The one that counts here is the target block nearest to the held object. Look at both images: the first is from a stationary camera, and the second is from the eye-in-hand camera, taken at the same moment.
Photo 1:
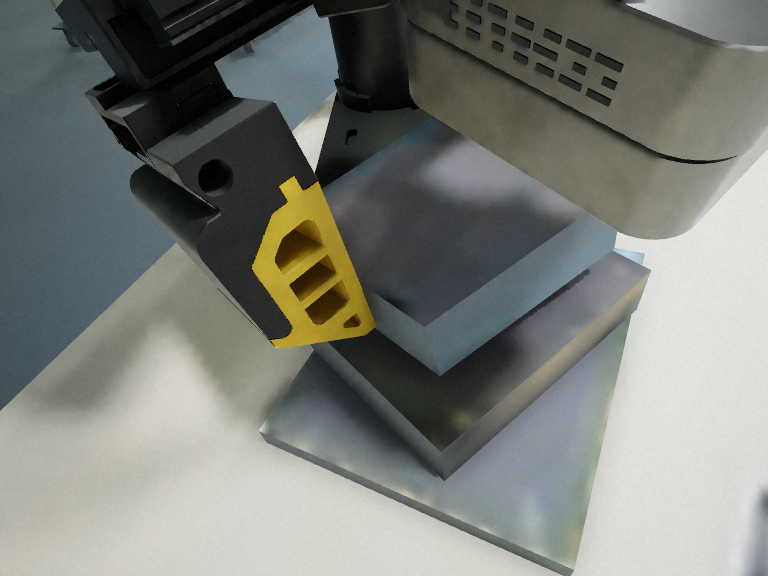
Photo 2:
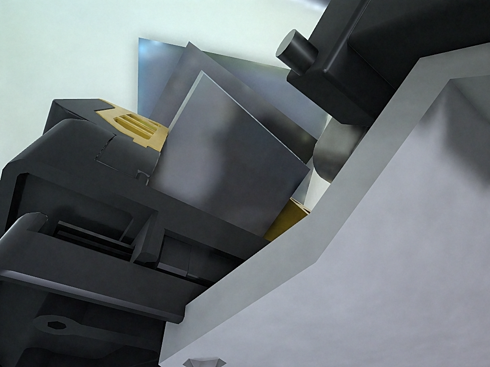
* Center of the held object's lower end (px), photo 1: (443, 260)
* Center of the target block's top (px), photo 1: (470, 292)
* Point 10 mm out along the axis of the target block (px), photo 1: (470, 270)
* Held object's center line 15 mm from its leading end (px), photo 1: (436, 227)
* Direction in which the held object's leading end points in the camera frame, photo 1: [0.23, 0.62, 0.75]
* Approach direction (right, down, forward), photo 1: [0.13, 0.67, 0.73]
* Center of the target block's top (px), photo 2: (228, 148)
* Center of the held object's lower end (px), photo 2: (220, 168)
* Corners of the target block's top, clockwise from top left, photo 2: (189, 41), (325, 141), (258, 229), (125, 156)
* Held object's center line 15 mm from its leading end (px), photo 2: (223, 180)
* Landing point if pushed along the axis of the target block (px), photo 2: (220, 164)
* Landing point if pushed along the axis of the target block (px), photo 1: (444, 277)
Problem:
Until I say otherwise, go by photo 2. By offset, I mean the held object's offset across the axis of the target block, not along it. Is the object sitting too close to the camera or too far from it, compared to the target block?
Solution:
Too far
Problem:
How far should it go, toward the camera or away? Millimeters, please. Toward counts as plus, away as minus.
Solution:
+8.7 mm
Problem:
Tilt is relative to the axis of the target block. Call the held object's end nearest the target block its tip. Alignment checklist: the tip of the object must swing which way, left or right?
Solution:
right
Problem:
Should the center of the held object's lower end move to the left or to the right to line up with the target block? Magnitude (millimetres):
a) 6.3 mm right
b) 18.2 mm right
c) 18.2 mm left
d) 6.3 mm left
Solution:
a
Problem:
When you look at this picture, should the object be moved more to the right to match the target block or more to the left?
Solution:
right
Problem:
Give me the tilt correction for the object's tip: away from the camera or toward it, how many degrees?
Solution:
Away from the camera, 6°
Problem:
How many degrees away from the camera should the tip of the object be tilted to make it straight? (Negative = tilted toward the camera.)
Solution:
6°
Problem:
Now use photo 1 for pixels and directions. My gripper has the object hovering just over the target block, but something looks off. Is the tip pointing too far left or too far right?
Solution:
Too far right.
